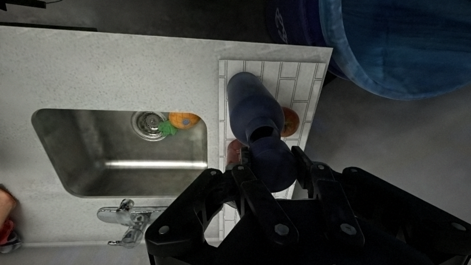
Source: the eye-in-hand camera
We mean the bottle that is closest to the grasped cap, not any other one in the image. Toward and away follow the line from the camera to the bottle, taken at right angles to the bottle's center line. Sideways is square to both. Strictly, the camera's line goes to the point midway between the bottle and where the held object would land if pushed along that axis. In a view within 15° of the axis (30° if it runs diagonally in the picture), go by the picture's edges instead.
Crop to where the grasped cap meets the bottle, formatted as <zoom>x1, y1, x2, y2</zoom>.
<zoom>210, 80, 310, 180</zoom>
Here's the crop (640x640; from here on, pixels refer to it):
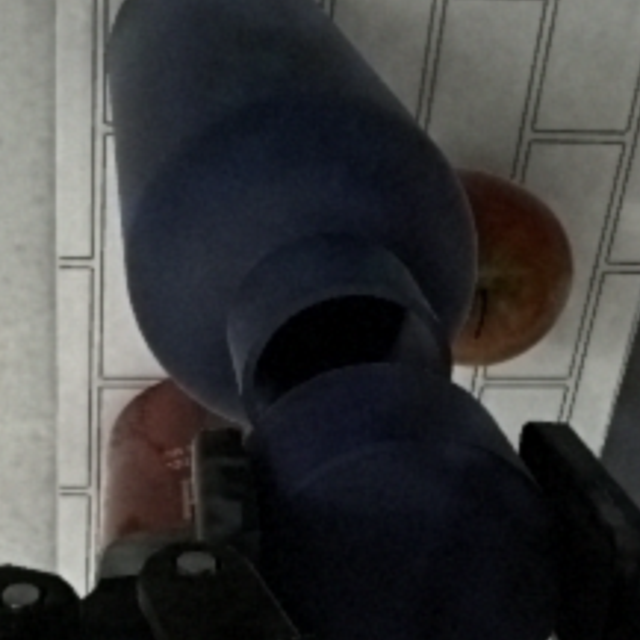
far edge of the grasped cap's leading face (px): [415, 604]
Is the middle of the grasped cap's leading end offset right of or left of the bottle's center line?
left
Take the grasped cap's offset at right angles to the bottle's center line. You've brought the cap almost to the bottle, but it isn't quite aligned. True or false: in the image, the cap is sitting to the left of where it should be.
True
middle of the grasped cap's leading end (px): [370, 492]
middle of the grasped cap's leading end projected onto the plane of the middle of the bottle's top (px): [333, 395]
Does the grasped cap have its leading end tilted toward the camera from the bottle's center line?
no
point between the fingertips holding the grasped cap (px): [374, 481]
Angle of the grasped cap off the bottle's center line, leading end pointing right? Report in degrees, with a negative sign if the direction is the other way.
0
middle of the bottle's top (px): [347, 380]
